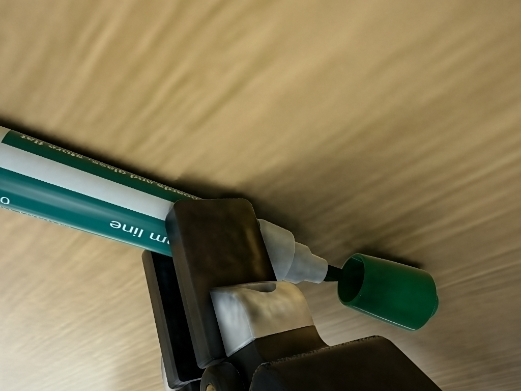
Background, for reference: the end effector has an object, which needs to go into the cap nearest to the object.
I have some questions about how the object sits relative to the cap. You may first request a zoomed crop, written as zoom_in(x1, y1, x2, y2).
zoom_in(200, 180, 380, 360)
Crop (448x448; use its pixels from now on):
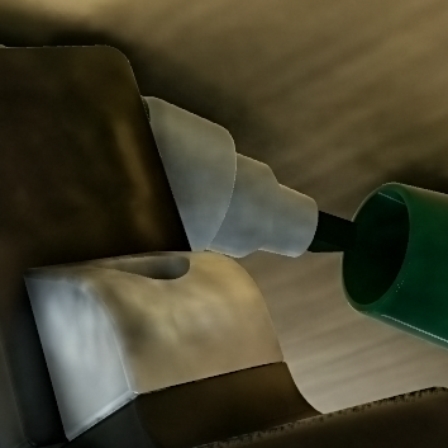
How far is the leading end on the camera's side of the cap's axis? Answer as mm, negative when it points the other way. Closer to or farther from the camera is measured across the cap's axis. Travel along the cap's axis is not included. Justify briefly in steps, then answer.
Leading end at (349, 239), cap at (375, 246)
Gap along the axis ≈ 1.9 mm
Pushed straight in, it lands at (362, 244)
Its miss has a component of 12.7 px farther from the camera
Scale that way ≈ 4.31 px/mm
Offset = 12.7 / 4.31 = 2.9 mm
Answer: -2.9
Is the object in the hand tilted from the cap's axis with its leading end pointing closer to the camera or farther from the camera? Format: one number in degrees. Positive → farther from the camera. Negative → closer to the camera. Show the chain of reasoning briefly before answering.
Leading end at (349, 239)
20 mm back along its center line: (200, 190)
If it were straight, that would be at (198, 190)
The difference has a component of 1.9 px closer to the camera
At about 3.23 px/mm, that's 1.9 / 3.23 = 0.6 mm
Its rear end leans asin(0.6 / 20) = 2° that way, so its leading end points farther from the camera
Answer: 2
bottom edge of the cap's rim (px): (358, 303)
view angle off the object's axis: 60°
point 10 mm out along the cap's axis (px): (300, 222)
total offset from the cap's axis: 3.0 mm
